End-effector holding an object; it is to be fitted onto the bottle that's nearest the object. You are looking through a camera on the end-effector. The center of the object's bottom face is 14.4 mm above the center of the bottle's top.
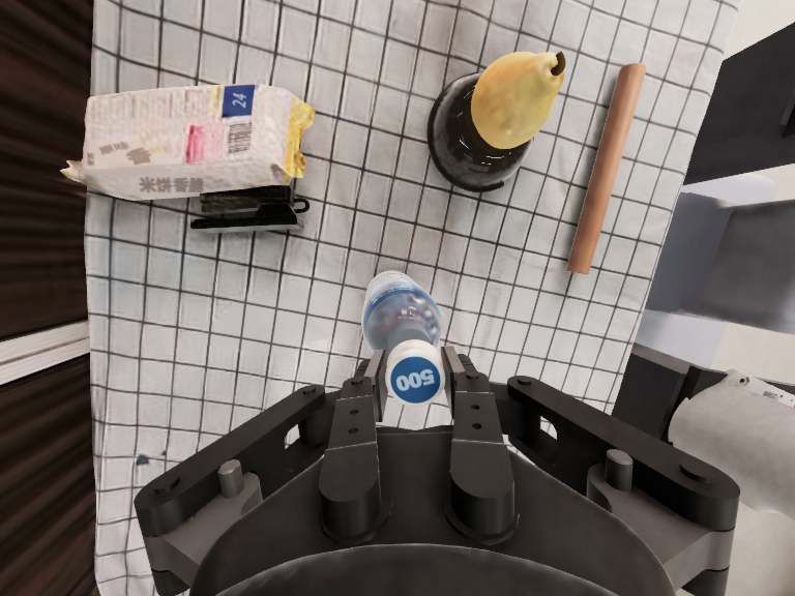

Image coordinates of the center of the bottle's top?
(410, 348)

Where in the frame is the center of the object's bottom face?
(414, 366)

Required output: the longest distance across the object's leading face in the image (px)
56 px

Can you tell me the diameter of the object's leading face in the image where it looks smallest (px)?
53 px

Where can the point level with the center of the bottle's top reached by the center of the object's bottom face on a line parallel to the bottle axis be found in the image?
(411, 356)

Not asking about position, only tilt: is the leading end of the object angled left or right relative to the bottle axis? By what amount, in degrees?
right, 6°

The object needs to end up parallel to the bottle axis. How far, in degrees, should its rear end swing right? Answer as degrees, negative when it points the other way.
+6

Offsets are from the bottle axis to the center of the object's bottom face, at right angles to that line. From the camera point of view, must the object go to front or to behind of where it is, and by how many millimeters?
To front, 4.8 mm

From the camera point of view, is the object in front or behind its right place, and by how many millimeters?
Behind, 4.8 mm

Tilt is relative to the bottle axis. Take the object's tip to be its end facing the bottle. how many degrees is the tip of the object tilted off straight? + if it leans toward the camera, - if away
-4°

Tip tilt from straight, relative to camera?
4° away from the camera.

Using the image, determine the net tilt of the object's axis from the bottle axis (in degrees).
7°
